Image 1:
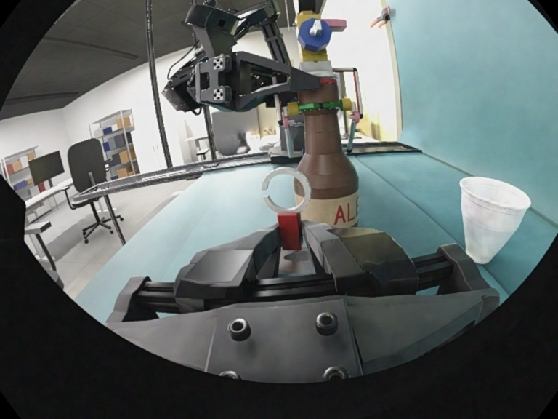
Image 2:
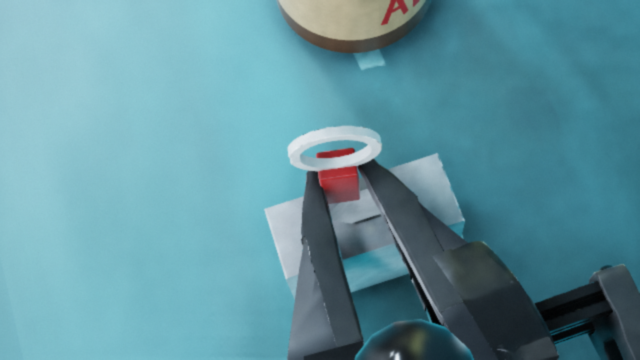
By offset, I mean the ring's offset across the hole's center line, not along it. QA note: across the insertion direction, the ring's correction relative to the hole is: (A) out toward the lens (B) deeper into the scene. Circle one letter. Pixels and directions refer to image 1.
A
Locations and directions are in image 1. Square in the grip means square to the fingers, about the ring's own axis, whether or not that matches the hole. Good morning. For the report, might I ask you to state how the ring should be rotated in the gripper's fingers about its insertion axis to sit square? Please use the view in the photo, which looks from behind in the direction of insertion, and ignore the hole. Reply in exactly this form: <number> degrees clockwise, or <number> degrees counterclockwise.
12 degrees counterclockwise
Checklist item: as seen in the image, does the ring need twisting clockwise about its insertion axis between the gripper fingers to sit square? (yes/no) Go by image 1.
No
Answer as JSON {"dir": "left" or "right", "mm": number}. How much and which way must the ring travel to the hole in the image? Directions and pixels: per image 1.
{"dir": "right", "mm": 7.7}
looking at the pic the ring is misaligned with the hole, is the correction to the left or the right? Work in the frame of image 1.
to the right
